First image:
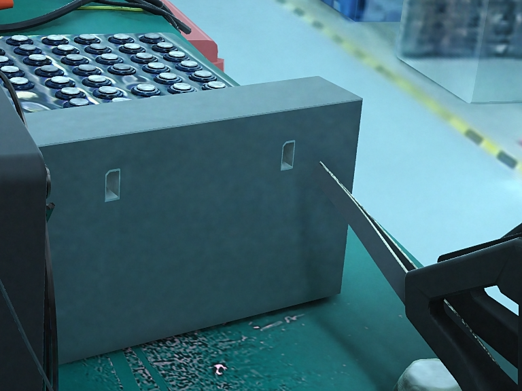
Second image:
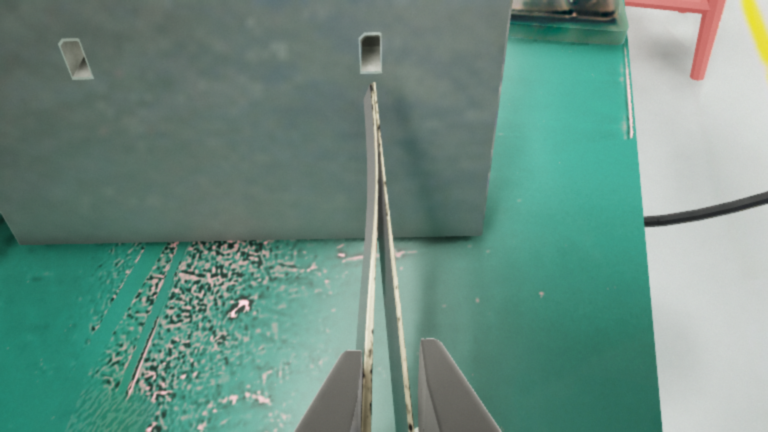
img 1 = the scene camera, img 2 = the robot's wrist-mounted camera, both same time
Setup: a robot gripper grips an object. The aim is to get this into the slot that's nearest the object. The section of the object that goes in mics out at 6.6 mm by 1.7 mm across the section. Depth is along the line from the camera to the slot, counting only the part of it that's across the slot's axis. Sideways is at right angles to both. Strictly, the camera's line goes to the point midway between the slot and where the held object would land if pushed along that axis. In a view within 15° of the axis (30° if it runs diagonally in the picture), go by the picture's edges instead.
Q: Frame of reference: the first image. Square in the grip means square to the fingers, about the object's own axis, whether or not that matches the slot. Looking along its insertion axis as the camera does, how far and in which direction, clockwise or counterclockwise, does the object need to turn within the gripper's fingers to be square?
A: It needs to turn 14° counterclockwise in the fingers.
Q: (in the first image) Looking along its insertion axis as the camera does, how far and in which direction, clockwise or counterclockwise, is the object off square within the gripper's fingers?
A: It's 14° clockwise off square in the fingers.
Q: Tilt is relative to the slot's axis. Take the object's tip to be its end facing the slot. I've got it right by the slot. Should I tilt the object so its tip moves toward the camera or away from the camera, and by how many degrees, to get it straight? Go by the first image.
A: Tip away from the camera, 13°
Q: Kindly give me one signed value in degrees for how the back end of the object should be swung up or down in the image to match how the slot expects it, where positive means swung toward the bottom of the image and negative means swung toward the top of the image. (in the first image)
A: -17°
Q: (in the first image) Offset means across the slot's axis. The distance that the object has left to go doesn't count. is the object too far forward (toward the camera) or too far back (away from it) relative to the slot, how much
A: too far forward, 1 mm
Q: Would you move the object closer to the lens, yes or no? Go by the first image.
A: No
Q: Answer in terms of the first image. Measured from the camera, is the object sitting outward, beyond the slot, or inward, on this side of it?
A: Inward
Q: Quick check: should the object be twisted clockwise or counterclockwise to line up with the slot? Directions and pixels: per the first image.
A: counterclockwise
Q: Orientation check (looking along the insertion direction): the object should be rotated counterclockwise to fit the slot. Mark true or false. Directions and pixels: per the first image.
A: True
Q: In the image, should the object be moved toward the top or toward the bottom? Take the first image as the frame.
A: Bottom
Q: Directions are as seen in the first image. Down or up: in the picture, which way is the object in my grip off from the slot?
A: up
